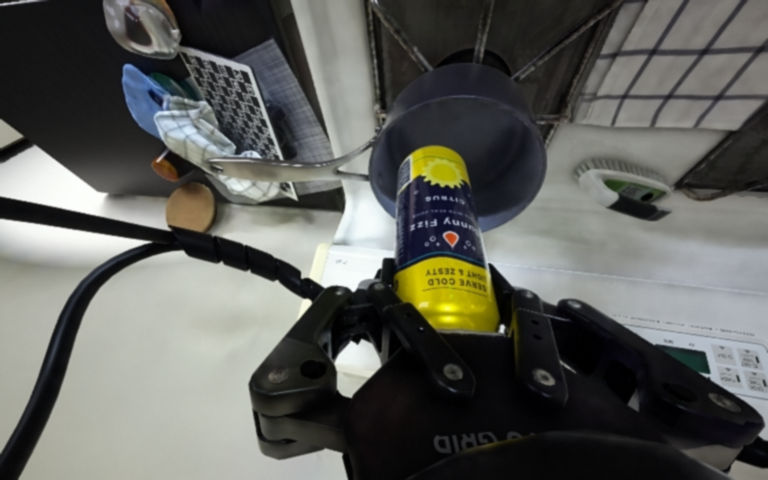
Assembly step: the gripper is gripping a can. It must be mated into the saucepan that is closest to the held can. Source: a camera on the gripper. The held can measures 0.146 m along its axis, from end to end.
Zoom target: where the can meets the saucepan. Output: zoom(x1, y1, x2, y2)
zoom(220, 30, 670, 480)
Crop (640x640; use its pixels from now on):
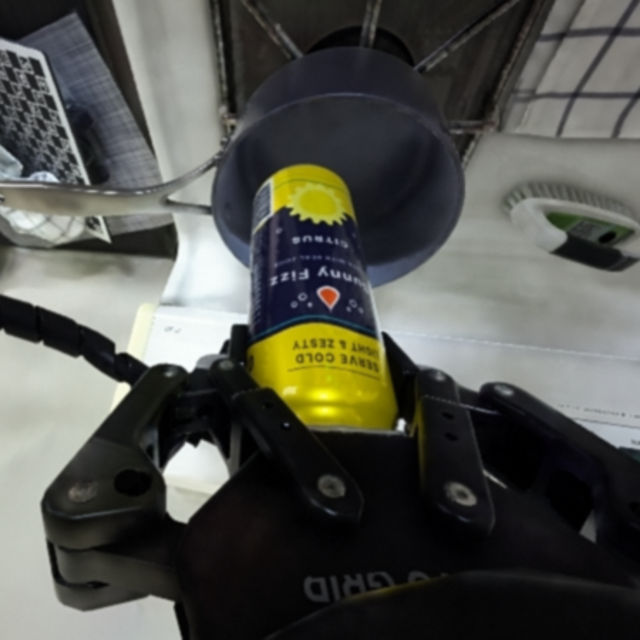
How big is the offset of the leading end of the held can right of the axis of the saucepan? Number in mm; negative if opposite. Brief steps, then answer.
Leading end at (299,199), saucepan at (325,219)
Gap along the axis ≈ 20.6 mm
Pushed straight in, it lands at (302,180)
Its miss has a component of 26.6 px left
Scale that way ≈ 1.52 px/mm
Offset = 26.6 / 1.52 = 17.5 mm
So: -17.5
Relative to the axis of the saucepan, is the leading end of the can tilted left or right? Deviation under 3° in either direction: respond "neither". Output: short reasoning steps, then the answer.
Leading end at (299,199)
50 mm back along its center line: (304,259)
If it were straight, that would be at (291,259)
The difference has a component of 13.0 px right
At about 1.94 px/mm, that's 13.0 / 1.94 = 6.7 mm
Its tail end leans asin(6.7 / 50) = 8° that way, so its leading end points left
So: left
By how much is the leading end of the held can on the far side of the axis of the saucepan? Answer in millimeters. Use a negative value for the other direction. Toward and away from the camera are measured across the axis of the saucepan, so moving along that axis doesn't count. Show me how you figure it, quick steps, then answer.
Leading end at (299,199), saucepan at (325,219)
Gap along the axis ≈ 20.6 mm
Pushed straight in, it lands at (302,180)
Its miss has a component of 39.0 px towards the camera
Scale that way ≈ 1.24 px/mm
Offset = 39.0 / 1.24 = 31.5 mm
So: -31.5
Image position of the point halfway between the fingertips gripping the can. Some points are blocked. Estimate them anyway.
(303,341)
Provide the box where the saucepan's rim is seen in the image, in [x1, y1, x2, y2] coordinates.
[214, 100, 458, 291]
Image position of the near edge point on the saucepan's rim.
(341,99)
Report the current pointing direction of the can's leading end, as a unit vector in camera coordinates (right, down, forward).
[0.06, -0.80, 0.60]
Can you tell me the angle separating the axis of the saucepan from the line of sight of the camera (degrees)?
40
